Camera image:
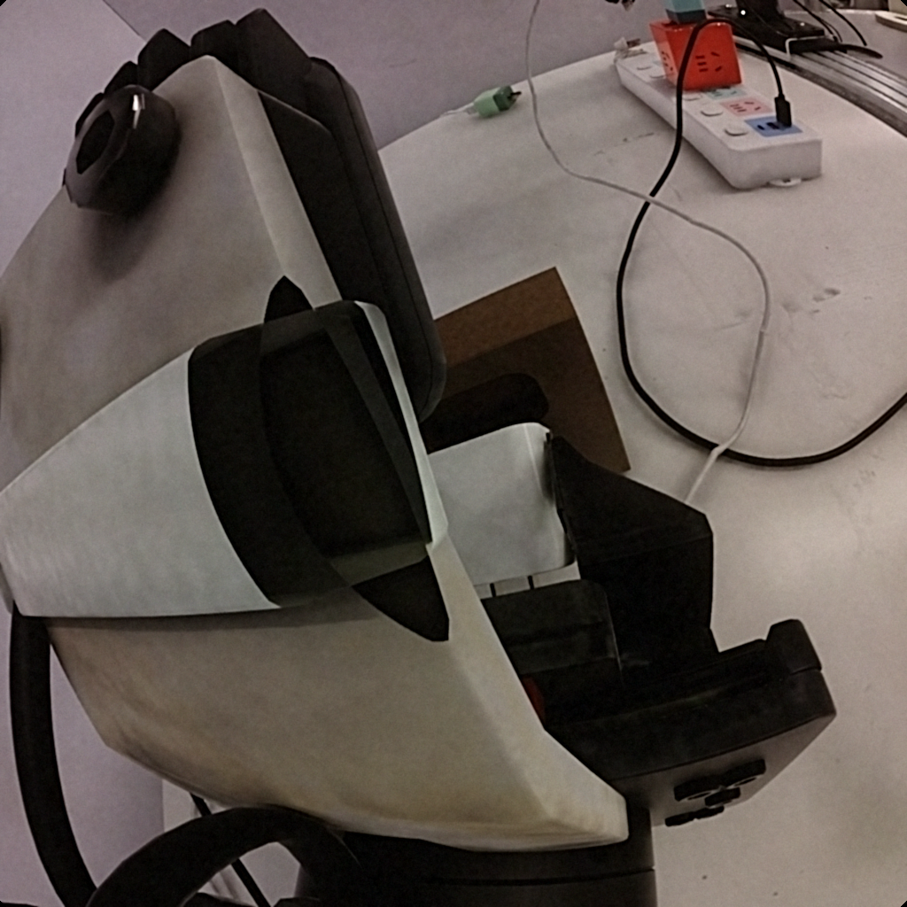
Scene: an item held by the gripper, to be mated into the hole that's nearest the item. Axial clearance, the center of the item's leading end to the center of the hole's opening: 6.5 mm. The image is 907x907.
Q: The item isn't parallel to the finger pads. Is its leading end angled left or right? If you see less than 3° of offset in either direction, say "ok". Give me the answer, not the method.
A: ok
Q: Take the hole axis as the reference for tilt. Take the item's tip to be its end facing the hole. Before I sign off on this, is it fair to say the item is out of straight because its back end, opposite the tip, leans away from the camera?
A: Yes
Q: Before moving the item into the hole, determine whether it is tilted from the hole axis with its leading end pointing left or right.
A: left
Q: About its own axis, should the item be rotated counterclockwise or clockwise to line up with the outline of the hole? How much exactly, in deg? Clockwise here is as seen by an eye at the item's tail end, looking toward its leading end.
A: clockwise, 4°
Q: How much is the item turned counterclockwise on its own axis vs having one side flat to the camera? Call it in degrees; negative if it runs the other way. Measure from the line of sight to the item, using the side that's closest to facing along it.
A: 22
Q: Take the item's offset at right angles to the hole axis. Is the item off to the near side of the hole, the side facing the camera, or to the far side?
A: far
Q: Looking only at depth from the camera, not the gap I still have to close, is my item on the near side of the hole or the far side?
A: It's on the far side.
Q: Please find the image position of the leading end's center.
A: (483, 447)
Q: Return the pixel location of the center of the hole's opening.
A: (479, 416)
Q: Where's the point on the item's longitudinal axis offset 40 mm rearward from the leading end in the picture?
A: (511, 569)
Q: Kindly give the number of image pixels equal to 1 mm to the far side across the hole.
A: 1.9
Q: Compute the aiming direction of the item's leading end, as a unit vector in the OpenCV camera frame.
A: [-0.21, -0.95, 0.23]
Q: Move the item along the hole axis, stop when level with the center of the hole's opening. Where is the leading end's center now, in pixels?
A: (480, 430)
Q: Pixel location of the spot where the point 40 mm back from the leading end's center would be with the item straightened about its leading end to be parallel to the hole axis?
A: (500, 566)
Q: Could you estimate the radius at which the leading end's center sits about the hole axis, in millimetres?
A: 8.1 mm
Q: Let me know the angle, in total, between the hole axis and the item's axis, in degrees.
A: 20°
